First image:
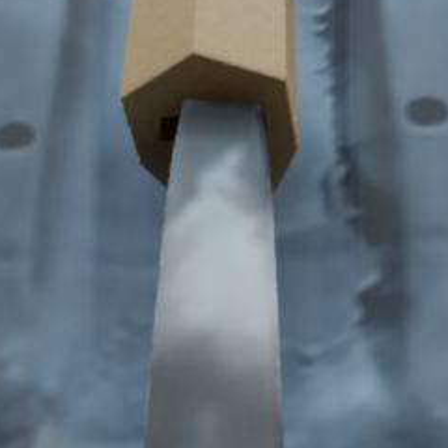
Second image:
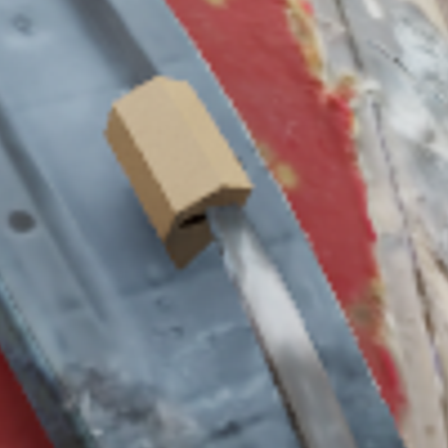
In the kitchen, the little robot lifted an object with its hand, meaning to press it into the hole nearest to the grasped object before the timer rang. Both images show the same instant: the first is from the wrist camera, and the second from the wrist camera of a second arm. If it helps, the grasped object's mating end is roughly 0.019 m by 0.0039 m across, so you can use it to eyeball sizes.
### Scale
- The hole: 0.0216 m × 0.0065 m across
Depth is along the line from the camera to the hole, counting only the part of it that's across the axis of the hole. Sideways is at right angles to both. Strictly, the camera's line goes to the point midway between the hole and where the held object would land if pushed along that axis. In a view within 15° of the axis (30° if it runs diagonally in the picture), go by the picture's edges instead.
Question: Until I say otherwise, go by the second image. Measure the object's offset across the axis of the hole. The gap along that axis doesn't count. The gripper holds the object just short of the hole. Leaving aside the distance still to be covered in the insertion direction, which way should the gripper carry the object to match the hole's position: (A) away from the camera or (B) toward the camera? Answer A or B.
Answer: A

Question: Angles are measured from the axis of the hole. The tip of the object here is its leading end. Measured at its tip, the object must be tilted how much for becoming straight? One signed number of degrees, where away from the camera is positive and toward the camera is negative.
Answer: +4°

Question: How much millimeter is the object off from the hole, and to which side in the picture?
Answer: 5.3 mm to the right

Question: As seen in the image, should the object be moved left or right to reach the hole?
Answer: Left

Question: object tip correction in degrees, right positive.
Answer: -3

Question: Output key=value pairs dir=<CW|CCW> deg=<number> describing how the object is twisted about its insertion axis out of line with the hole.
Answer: dir=CW deg=16
